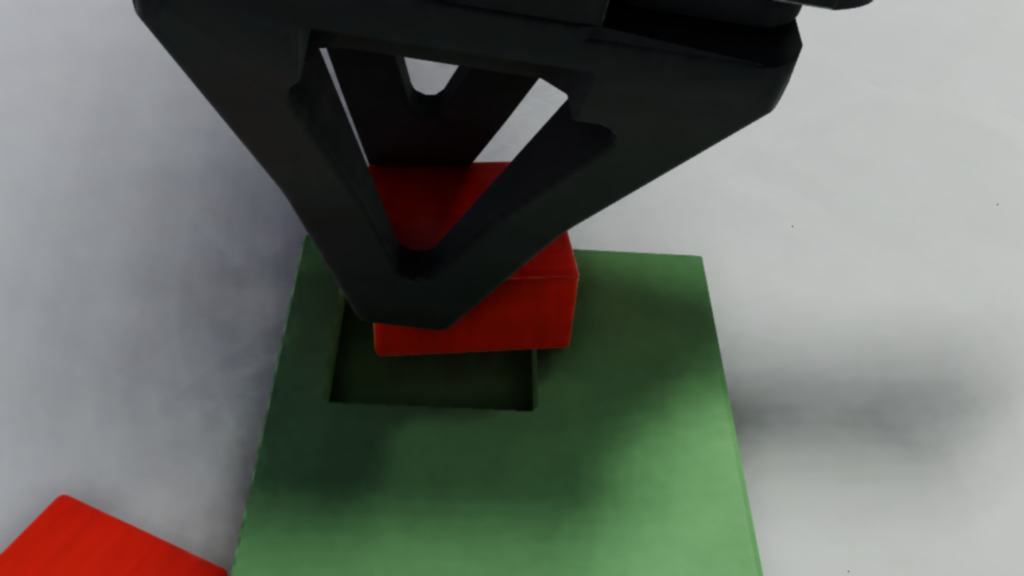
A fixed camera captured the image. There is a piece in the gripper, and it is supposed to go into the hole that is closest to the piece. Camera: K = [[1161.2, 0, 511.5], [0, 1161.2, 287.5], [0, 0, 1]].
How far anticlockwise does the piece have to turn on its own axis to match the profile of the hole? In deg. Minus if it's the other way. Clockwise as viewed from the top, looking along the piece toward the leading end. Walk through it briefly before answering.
Across its leading end, its midline runs from (370,292) to (555,285)
Matched to the hole, that would run from (371,284) to (556,293)
So it's rolled about 8° anticlockwise
=> -8
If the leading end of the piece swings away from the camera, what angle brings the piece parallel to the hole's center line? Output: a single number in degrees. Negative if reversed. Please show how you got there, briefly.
If it were straight, the piece would be seen about 49° from end-on
It's seen about 49° from end-on
Its top leans 49 - 49 = 0°
=> 0
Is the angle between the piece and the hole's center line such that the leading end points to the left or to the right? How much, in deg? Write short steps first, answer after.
Leading end at (464,289)
10 mm back along its center line: (466,243)
If it were straight, that would be at (466,243)
The difference has a component of 0.2 px to the left
At about 6.09 px/mm, that's 0.2 / 6.09 = 0.0 mm
Its top leans asin(0.0 / 10) = 0° that way
=> 0°
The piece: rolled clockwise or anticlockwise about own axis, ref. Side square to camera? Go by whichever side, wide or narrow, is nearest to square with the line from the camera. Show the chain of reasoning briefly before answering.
Across its leading end, its midline runs from (370,292) to (555,285)
Square to the camera, that would run from (371,284) to (556,293)
So it's rolled about 8° anticlockwise
=> anticlockwise
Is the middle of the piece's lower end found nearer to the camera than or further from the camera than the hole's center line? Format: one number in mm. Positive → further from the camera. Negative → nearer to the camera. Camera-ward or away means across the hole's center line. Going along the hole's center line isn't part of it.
6.5
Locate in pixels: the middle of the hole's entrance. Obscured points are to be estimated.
(435,331)
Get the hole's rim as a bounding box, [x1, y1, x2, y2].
[320, 261, 538, 411]
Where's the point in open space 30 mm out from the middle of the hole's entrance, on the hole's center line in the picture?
(439,187)
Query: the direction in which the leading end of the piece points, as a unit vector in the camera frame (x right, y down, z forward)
[-0.06, 0.75, 0.66]
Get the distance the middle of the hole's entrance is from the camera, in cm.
19.6 cm
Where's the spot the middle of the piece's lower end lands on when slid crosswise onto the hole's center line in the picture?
(435,313)
